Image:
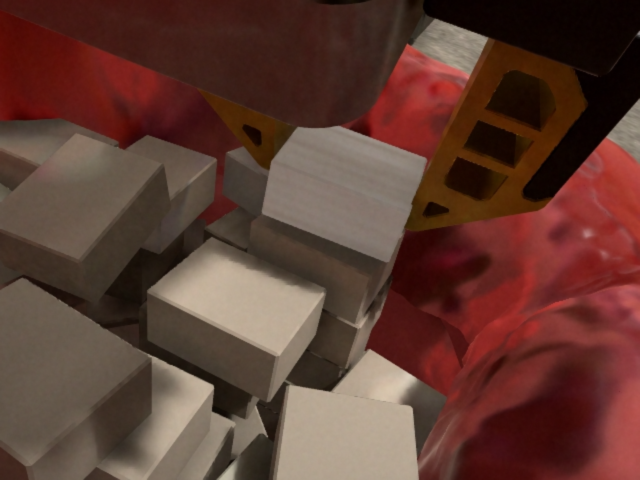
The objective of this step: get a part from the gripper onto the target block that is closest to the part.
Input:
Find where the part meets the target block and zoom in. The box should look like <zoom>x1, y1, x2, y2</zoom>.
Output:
<zoom>190, 50, 450, 310</zoom>
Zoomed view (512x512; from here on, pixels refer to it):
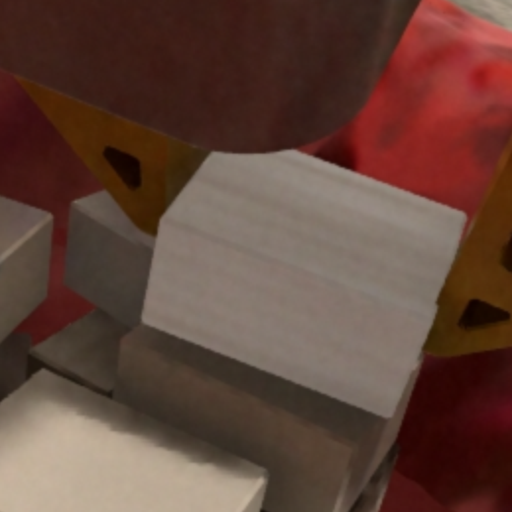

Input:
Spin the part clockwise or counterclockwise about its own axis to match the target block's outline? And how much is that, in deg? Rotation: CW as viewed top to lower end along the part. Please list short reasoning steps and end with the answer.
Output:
Across its lower end, its midline runs from [175, 271] to [410, 361]
Matched to the target block, that would run from [184, 261] to [404, 373]
So it's rolled about 10° counterclockwise
Answer: 10° clockwise

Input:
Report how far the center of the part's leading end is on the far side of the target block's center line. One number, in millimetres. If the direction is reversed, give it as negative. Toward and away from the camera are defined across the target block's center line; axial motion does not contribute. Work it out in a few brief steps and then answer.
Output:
Lower end at [291, 316], target block at [278, 343]
Gap along the axis ≈ 2.5 mm
Pushed straight on, it lands at [288, 330]
Its miss has a component of 15.1 px farther from the camera
Scale that way ≈ 3.94 px/mm
Offset = 15.1 / 3.94 = 3.8 mm
Answer: 3.8

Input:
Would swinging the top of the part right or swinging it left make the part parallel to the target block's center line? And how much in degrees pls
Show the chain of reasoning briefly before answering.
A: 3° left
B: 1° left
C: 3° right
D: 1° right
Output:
Lower end at [291, 316]
10 mm back along its center line: [309, 260]
If it were straight, that would be at [306, 255]
The difference has a component of 3.7 px right
At about 7.43 px/mm, that's 3.7 / 7.43 = 0.5 mm
Its top leans asin(0.5 / 10) = 3° that way, so its lower end points left
Answer: A

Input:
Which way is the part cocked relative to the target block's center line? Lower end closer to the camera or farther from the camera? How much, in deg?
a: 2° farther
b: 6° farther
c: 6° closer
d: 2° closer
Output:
b

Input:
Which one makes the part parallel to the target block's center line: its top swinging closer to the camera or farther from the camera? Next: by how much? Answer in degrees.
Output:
6° farther

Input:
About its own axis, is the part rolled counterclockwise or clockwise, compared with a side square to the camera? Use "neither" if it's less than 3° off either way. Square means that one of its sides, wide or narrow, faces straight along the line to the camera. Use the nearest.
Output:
clockwise

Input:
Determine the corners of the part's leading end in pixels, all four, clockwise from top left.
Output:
[207, 224], [428, 308], [389, 422], [138, 324]

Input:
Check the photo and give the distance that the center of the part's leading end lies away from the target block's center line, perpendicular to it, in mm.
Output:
3.9
